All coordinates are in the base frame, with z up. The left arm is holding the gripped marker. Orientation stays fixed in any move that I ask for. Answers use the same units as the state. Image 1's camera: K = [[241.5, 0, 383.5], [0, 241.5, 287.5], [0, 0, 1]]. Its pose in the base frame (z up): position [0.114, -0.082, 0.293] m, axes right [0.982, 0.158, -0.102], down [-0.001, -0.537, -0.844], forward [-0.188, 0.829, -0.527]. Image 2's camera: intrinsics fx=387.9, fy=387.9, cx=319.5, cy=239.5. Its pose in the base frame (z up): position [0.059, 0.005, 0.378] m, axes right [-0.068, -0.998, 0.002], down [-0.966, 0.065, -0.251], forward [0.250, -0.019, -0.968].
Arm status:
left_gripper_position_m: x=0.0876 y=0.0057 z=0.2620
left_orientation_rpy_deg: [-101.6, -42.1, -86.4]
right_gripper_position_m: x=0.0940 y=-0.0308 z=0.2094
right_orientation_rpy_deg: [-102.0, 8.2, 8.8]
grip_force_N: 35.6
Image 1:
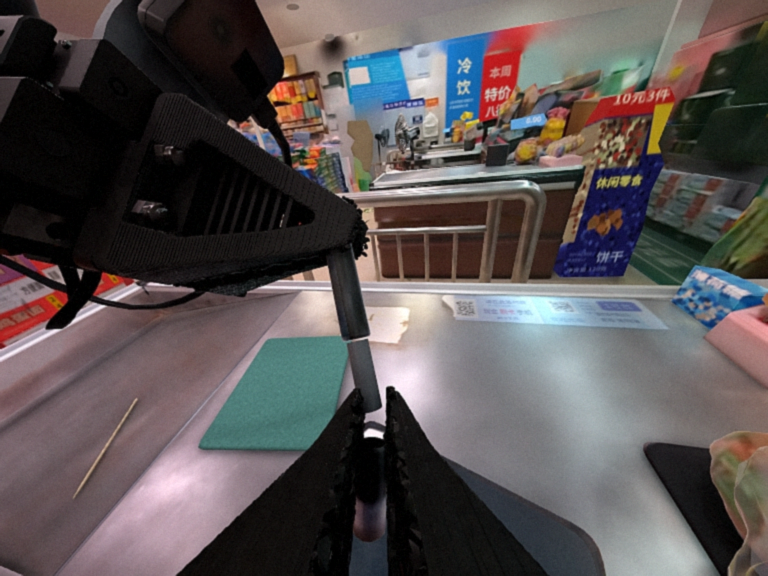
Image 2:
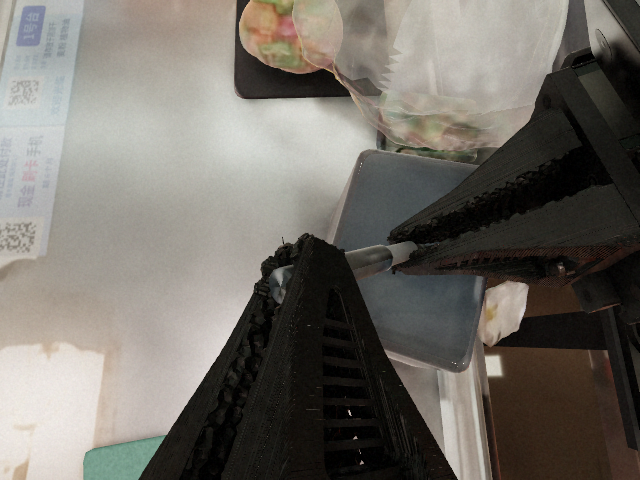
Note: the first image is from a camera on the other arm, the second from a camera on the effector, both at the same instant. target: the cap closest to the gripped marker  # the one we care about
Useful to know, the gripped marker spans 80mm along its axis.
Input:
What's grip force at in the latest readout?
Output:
35.6 N
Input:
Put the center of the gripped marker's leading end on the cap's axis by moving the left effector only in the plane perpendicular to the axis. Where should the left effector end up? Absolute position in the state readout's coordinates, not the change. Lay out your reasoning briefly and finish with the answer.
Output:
Now at x=0.0876 y=0.0057 z=0.2620
Move by x=0.0001 y=0.0026 z=-0.0025
x: 0.0876 + 0.0001 = 0.0877
y: 0.0057 + 0.0026 = 0.0083
z: 0.2620 - 0.0025 = 0.2595
So: x=0.0877 y=0.0083 z=0.2595
